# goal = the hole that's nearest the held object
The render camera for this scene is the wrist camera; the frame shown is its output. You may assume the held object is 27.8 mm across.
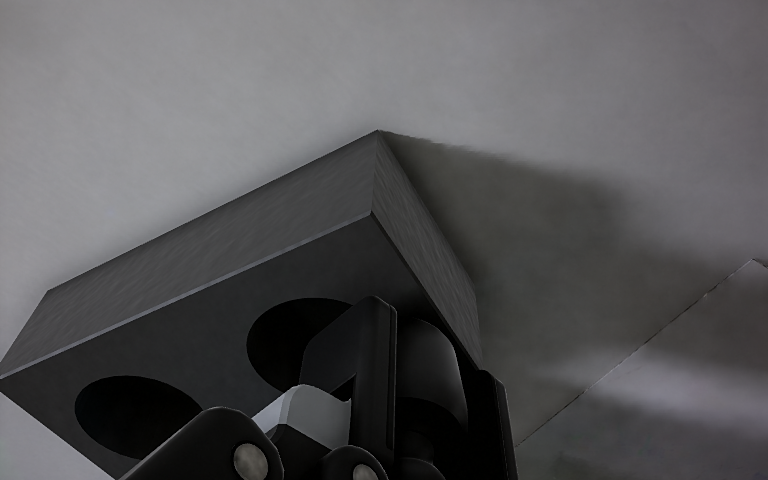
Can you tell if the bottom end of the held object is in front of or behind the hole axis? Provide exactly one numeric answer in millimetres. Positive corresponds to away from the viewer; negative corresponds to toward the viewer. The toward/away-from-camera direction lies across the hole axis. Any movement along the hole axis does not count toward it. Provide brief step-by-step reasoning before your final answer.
Leading end at (392,363), hole at (320,353)
Gap along the axis ≈ 2.8 mm
Pushed straight in, it lands at (392,353)
Its miss has a component of 5.4 px toward the viewer
Scale that way ≈ 3.18 px/mm
Offset = 5.4 / 3.18 = 1.7 mm
Final answer: -1.7
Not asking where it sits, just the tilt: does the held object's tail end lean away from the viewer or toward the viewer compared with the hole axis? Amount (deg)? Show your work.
If it were straight, the held object would be seen about 47° from end-on
It's seen about 42° from end-on
Its tail end leans 47 - 42 = 5° toward the viewer, so its leading end points away from the viewer
Final answer: 5° toward
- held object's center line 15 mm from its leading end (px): (396,415)
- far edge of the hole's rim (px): (318,401)
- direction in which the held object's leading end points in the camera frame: [-0.05, -0.53, 0.85]
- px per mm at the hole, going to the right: 4.6
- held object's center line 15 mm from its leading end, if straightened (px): (390,419)
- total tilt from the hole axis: 7°
